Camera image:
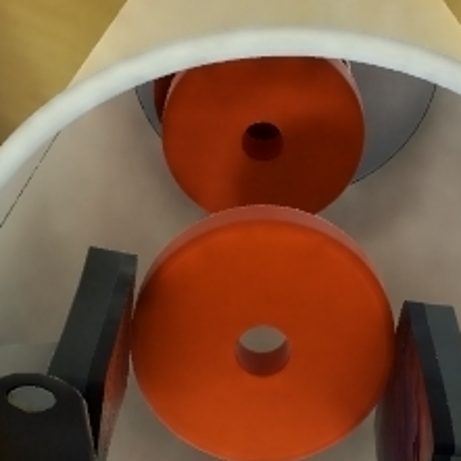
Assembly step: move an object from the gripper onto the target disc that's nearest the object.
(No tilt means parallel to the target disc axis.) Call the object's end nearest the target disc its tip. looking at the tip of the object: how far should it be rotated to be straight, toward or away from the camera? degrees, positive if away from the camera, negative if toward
-12°
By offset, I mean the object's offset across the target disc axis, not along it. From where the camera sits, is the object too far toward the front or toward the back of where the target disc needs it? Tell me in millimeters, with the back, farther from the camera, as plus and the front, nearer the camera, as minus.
+2.1 mm
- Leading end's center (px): [261, 324]
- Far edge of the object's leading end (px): [260, 436]
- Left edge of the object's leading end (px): [134, 323]
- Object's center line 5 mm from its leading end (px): [262, 338]
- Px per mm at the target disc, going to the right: 5.5
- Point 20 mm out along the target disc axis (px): [262, 196]
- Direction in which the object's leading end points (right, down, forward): [0.00, -0.41, 0.91]
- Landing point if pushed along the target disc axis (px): [264, 153]
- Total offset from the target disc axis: 2.2 mm
